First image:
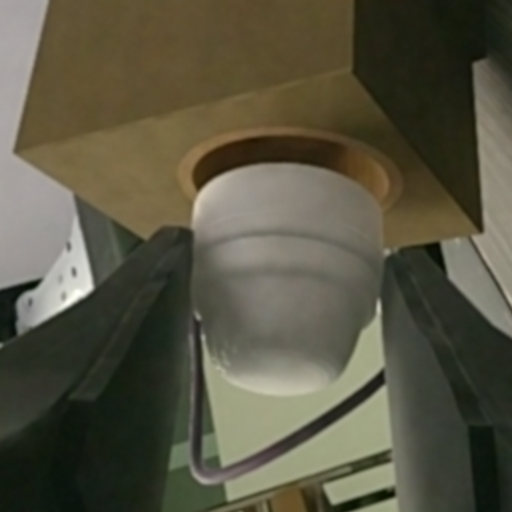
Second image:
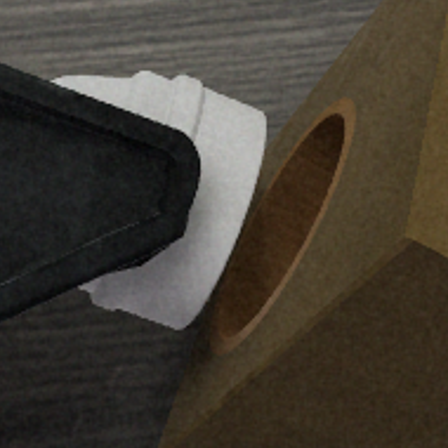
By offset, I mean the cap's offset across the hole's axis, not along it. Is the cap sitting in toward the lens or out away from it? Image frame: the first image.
in
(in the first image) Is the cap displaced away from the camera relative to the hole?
No
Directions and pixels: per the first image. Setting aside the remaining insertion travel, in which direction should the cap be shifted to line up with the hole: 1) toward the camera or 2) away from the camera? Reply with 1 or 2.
2
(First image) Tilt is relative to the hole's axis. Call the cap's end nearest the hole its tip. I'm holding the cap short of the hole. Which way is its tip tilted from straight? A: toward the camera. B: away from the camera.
B
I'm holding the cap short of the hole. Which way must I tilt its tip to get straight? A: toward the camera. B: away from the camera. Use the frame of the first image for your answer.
A
